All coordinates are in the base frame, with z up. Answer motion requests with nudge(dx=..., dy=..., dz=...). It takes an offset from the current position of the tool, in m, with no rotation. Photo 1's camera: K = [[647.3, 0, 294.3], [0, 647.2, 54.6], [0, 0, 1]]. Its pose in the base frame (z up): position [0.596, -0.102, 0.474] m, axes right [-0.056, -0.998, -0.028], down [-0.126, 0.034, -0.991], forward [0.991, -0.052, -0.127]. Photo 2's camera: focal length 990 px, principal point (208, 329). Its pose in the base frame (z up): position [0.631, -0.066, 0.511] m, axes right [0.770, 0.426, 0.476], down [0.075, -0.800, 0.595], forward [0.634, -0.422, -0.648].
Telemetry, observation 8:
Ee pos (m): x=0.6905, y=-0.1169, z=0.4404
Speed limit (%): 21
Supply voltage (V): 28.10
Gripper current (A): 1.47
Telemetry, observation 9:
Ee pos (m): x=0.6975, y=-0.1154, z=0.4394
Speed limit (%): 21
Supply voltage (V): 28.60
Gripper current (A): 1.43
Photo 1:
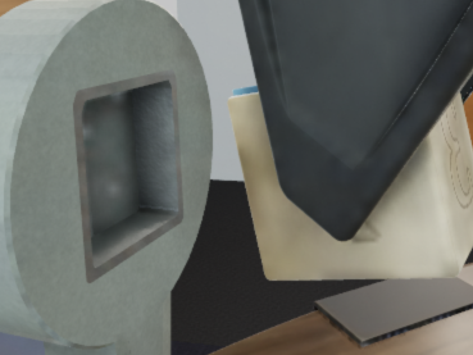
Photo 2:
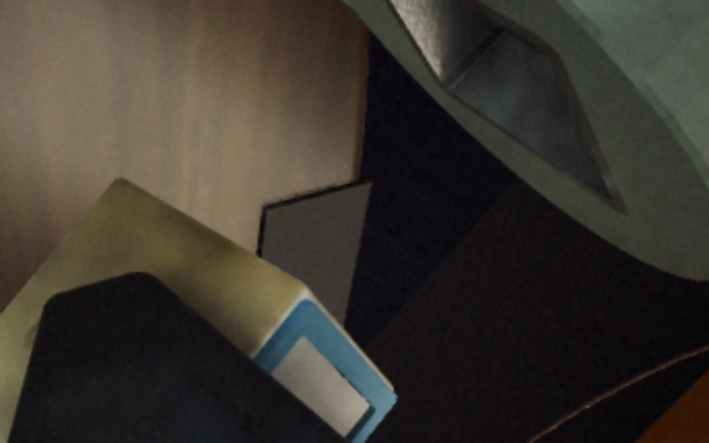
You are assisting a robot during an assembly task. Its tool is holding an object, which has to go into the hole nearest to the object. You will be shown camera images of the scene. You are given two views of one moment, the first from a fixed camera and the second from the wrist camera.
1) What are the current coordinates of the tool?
x=0.6975, y=-0.1154, z=0.4394
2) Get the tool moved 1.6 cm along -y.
nudge(dx=0.0000, dy=-0.0160, dz=0.0000)
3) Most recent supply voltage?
28.60 V
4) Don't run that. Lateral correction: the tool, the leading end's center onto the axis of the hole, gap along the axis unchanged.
nudge(dx=0.0052, dy=-0.0022, dz=-0.0038)
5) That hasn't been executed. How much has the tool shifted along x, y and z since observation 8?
x=0.0070, y=0.0015, z=-0.0010
